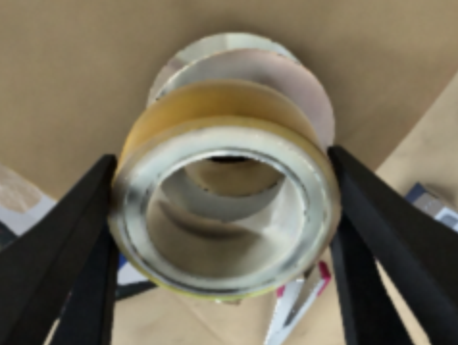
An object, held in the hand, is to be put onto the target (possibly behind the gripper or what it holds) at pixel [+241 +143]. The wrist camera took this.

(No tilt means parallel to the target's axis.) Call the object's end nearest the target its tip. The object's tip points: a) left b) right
b
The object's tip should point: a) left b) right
a
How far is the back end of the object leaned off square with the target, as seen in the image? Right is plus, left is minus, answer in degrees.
-3°
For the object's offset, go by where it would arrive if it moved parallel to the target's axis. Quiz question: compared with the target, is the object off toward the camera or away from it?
Away from it
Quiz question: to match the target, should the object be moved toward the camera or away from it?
Toward it
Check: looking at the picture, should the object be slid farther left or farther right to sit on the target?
Farther right
